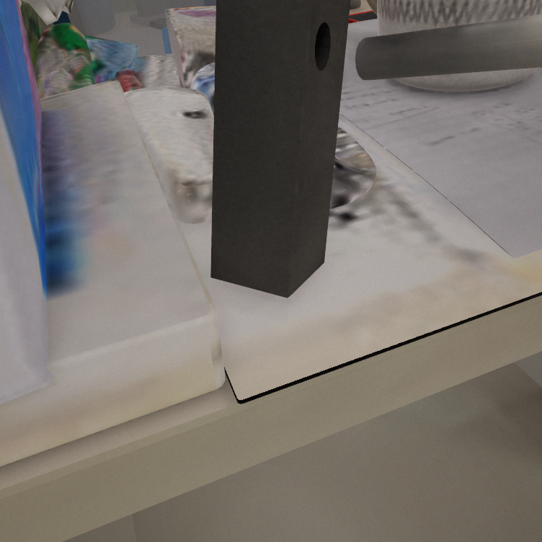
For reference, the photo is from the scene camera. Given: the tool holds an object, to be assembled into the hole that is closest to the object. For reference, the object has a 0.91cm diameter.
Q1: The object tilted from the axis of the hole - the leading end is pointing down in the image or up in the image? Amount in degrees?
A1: down, 7 degrees
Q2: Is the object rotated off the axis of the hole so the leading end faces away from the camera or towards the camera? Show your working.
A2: If it were straight, the object would be seen about 75° from end-on
It's seen about 65° from end-on
Its back end leans 75 - 65 = 10° towards the camera, so its leading end points away from the camera
Final answer: away
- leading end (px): [362, 59]
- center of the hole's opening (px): [323, 47]
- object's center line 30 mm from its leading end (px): [513, 44]
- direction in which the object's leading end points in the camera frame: [-0.79, -0.11, 0.61]
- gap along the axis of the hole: 9.5 mm
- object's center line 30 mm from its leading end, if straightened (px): [513, 65]
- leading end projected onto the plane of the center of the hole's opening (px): [321, 58]
